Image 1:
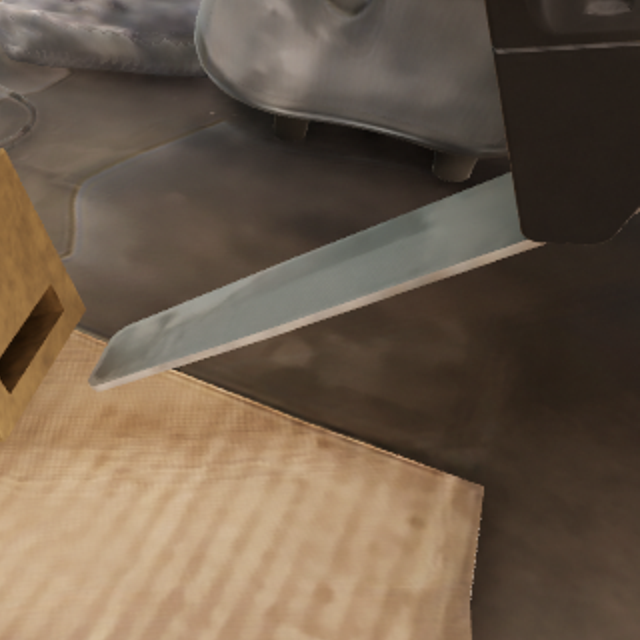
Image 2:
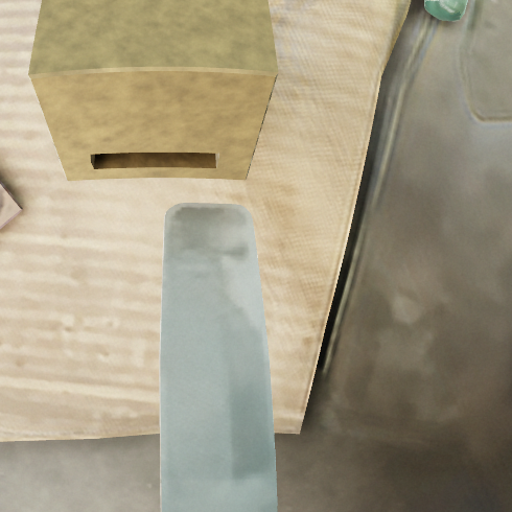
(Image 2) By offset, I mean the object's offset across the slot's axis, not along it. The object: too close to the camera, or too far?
Too far
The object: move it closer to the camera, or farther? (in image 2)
Closer
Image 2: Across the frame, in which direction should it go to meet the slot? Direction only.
left
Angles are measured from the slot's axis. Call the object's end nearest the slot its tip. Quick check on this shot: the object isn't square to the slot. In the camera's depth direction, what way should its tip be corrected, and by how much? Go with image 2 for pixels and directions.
Toward the camera, 11°
